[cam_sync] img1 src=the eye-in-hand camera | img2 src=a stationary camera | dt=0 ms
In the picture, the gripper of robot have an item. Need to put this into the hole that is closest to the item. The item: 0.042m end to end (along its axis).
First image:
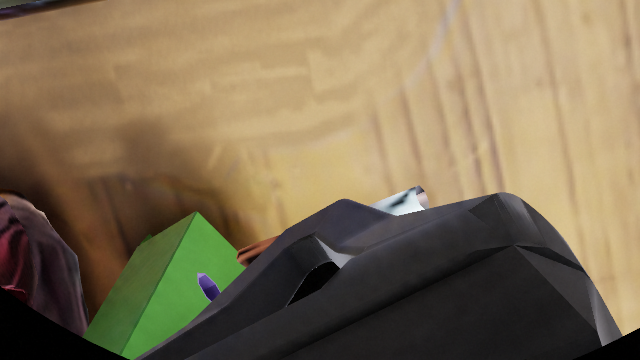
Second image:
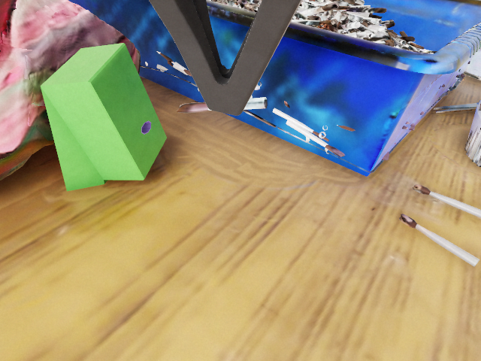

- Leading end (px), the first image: [242, 268]
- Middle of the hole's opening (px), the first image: [211, 290]
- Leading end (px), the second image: [177, 108]
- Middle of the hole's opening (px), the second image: [146, 127]
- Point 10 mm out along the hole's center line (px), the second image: [165, 126]
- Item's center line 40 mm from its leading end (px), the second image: [261, 102]
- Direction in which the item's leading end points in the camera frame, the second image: [-0.93, -0.02, 0.37]
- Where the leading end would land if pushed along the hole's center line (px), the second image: [145, 110]
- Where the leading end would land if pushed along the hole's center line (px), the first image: [187, 297]
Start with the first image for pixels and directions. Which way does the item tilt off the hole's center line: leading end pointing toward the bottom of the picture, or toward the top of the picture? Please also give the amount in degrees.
Up, 5°
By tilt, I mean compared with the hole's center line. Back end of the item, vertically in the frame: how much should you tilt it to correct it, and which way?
5°, up
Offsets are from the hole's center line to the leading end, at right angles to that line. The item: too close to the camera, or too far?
Too close
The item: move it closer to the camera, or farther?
Farther
